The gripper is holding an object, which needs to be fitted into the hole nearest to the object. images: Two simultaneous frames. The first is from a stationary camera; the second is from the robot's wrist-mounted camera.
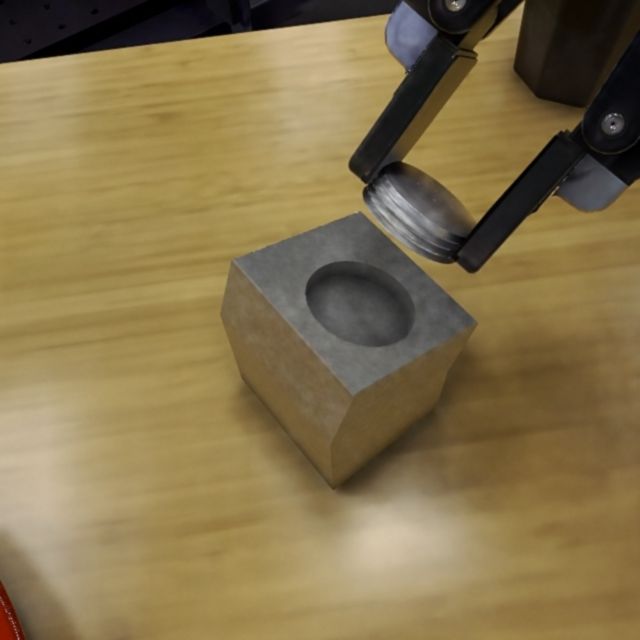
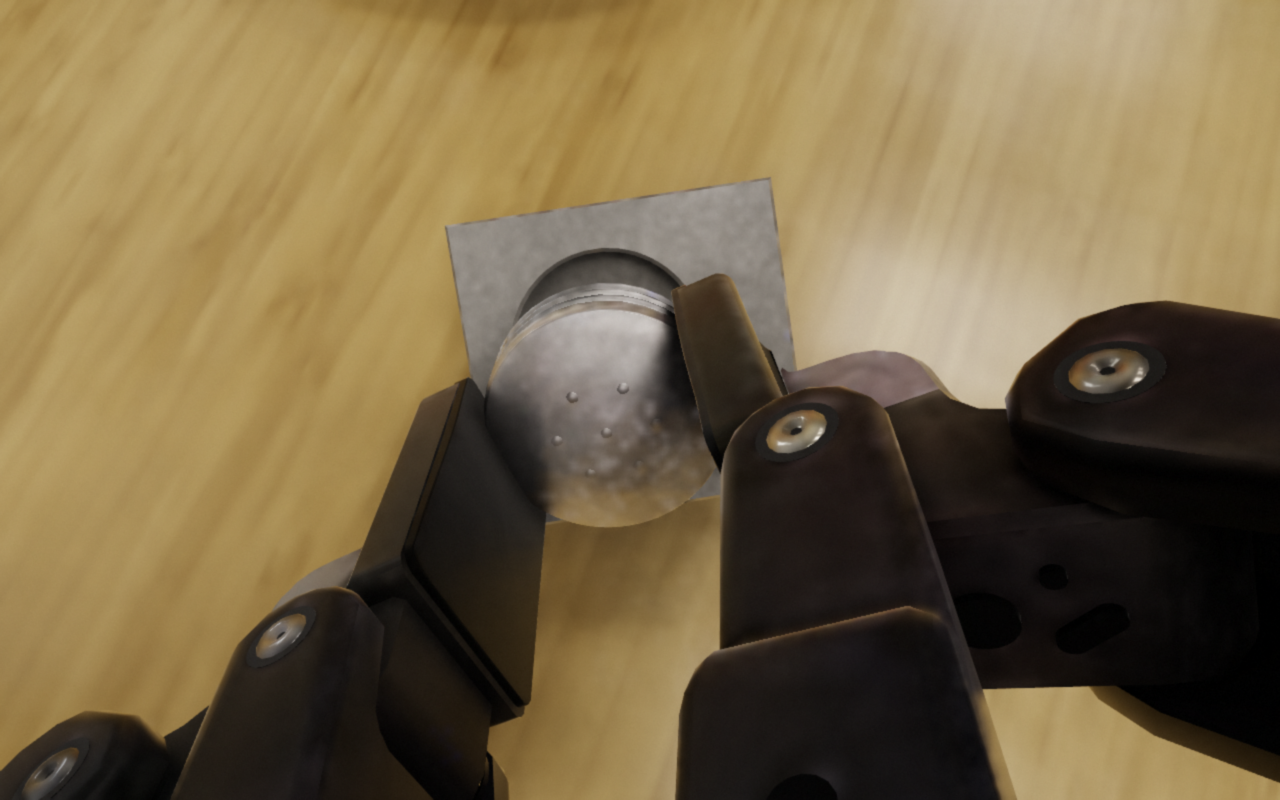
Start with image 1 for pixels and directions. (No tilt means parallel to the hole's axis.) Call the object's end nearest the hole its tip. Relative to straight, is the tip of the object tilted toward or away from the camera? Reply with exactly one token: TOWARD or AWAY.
TOWARD
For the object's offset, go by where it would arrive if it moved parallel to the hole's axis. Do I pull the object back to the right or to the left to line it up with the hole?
left
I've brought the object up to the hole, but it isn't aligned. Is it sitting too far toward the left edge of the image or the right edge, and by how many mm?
The right edge, 4 mm
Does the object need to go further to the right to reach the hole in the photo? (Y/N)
N
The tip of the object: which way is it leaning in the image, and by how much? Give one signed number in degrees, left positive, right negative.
13°
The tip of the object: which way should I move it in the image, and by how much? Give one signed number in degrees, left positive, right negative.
-13°
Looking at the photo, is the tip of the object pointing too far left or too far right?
It's pointing too far left.
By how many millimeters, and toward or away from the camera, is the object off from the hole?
4 mm away from the camera.
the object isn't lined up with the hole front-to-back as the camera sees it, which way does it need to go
forward, toward the camera
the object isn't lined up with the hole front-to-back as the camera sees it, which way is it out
back, away from the camera
